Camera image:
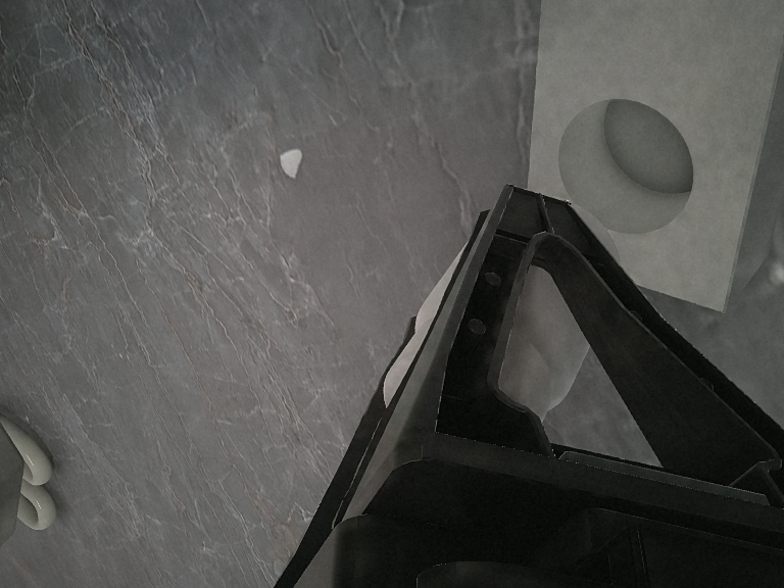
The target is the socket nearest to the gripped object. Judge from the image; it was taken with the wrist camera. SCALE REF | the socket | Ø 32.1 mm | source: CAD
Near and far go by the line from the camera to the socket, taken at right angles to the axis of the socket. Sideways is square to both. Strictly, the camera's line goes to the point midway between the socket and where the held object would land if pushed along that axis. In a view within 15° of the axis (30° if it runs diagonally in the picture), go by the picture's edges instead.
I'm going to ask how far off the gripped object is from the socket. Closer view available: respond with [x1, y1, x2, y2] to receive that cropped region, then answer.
[460, 40, 770, 350]
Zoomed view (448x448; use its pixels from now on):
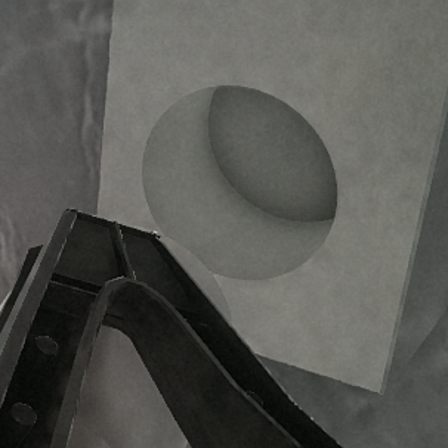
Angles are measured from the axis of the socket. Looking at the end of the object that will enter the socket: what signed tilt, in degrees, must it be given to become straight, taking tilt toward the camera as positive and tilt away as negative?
2°
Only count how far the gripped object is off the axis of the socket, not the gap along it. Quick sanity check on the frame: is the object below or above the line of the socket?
Below
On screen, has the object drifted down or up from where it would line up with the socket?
Down
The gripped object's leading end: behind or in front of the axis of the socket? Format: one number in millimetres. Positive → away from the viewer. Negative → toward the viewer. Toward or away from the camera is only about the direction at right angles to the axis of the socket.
4
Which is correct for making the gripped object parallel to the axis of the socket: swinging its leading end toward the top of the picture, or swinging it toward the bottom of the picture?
down
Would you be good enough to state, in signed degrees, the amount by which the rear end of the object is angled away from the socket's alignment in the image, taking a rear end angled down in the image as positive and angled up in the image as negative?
+11°
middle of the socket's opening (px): (235, 185)
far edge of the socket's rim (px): (170, 243)
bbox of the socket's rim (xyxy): [141, 86, 337, 280]
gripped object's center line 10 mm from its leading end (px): (106, 348)
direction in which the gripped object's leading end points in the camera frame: [0.43, -0.56, 0.71]
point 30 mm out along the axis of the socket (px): (147, 260)
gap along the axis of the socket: 36 mm
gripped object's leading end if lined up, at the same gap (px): (129, 276)
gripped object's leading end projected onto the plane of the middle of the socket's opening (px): (234, 215)
